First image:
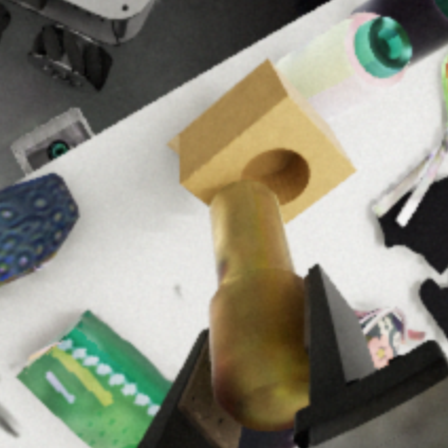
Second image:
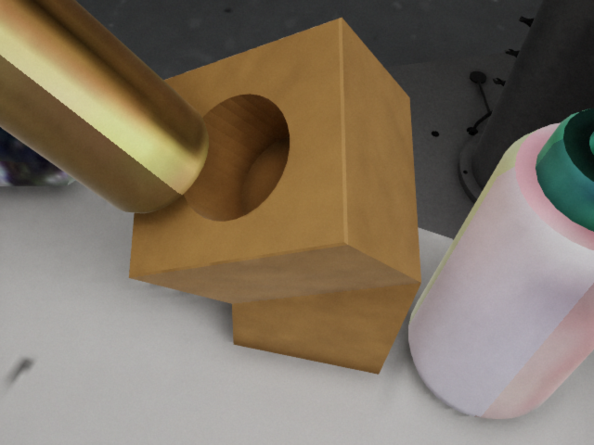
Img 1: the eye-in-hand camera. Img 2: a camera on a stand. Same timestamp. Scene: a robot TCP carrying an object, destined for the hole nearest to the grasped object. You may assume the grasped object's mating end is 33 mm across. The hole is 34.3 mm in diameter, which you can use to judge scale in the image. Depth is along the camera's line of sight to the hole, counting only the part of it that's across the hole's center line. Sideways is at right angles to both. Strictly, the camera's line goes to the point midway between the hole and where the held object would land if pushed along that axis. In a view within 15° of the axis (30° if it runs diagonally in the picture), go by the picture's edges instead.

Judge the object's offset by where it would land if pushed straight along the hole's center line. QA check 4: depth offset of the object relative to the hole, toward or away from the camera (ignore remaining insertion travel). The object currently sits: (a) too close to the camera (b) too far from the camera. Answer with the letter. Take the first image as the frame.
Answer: b

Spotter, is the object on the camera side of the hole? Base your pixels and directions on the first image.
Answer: No

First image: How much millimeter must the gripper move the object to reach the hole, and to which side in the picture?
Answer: 18.2 mm to the right

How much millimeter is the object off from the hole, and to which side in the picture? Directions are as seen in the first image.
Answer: 18.2 mm to the left

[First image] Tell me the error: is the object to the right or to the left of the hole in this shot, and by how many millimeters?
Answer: To the left, 18.2 millimeters

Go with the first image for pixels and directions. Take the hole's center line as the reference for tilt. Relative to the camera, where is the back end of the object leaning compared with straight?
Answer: Toward the camera

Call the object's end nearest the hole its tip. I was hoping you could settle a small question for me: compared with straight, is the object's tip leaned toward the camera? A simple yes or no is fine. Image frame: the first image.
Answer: No
